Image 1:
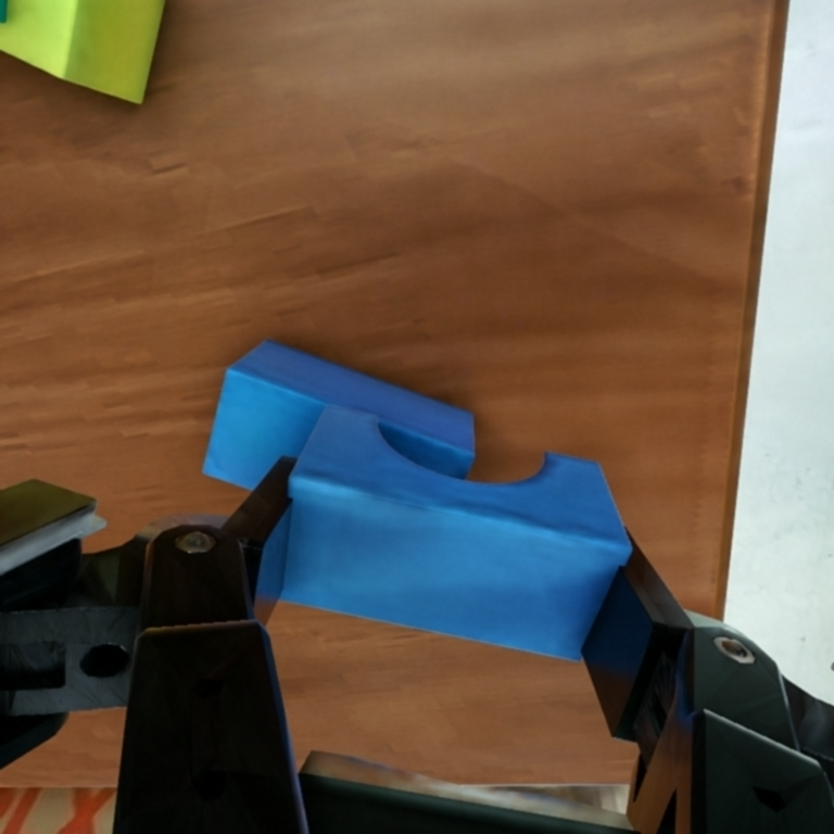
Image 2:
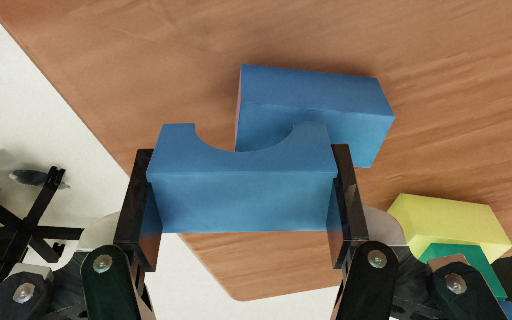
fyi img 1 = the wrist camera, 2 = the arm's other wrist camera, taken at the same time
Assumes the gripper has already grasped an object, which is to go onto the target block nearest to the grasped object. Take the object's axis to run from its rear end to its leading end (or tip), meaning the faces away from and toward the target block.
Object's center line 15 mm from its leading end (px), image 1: (446, 527)
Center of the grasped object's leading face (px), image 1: (449, 487)
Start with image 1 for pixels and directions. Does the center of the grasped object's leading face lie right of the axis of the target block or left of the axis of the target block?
Right
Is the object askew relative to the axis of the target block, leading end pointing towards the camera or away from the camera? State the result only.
Towards
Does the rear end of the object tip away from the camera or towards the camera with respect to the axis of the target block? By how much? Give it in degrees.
5 degrees away
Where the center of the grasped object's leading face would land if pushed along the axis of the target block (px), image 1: (449, 478)
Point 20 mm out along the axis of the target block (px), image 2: (318, 174)
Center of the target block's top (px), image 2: (311, 138)
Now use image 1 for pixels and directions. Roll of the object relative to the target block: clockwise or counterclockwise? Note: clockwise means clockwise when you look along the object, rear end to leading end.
Counterclockwise
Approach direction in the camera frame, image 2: [-0.02, -0.69, 0.72]
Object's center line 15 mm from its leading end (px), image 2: (244, 176)
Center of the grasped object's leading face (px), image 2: (244, 151)
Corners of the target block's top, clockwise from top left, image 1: (224, 366), (478, 455), (434, 555), (199, 474)
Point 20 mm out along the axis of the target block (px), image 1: (314, 509)
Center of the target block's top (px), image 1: (335, 465)
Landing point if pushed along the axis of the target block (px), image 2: (244, 145)
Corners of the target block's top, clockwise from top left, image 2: (240, 101), (397, 116), (371, 169), (233, 158)
